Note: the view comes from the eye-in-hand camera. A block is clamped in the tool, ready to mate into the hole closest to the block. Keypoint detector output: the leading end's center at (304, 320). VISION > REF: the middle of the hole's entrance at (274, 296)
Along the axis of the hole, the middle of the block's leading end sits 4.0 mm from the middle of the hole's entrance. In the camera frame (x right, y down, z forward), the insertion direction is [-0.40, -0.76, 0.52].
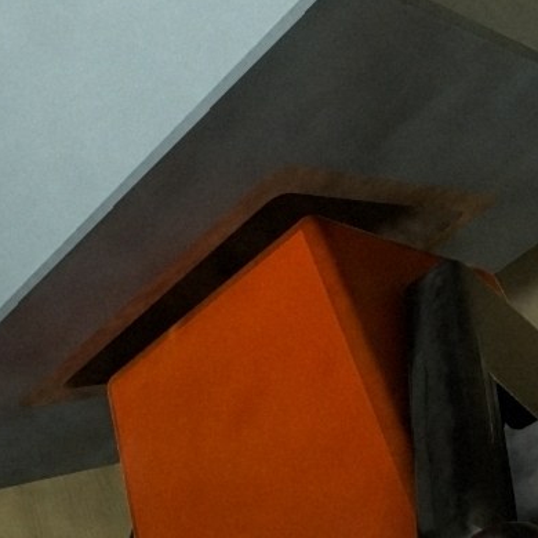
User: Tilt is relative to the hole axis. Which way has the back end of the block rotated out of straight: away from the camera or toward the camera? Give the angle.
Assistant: Toward the camera, 9.0°
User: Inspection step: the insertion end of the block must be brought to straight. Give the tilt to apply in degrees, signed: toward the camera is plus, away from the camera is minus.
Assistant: 9.0°
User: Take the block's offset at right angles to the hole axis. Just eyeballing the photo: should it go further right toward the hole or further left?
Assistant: It should go further left.
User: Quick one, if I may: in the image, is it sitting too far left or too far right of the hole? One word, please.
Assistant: right
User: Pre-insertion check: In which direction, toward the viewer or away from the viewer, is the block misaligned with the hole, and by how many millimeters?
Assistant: Away from the viewer, 2.4 mm
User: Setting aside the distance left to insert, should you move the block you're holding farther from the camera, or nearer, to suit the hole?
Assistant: Nearer
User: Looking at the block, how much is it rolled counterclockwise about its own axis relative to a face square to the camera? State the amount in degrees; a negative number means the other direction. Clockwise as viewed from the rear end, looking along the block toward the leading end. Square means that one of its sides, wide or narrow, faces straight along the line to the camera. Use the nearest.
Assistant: 34.7
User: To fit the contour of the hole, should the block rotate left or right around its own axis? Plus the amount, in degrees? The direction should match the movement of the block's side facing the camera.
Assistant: 1.2 degrees left
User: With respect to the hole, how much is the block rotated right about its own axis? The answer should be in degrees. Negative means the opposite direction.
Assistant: 1.2
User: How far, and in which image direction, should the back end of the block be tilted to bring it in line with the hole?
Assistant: 6.2° to the right
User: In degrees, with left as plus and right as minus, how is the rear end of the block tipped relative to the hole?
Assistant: +6.2°
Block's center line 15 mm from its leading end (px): (343, 428)
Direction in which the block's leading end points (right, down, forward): [-0.27, -0.72, 0.65]
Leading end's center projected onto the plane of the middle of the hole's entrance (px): (291, 293)
